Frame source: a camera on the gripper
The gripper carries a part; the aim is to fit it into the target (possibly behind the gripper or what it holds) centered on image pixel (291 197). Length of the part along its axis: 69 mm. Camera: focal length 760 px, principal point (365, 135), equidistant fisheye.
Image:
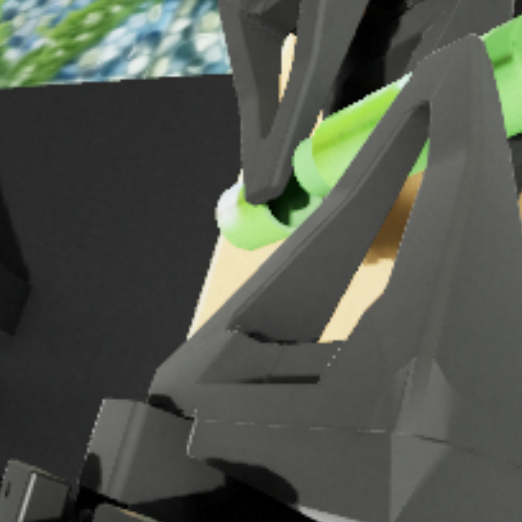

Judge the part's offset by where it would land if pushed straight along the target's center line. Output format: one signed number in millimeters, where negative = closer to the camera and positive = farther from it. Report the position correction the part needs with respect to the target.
2
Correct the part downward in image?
Yes
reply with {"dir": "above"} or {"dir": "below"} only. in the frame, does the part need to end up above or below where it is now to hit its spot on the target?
{"dir": "below"}
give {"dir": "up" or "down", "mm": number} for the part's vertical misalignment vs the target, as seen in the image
{"dir": "up", "mm": 4}
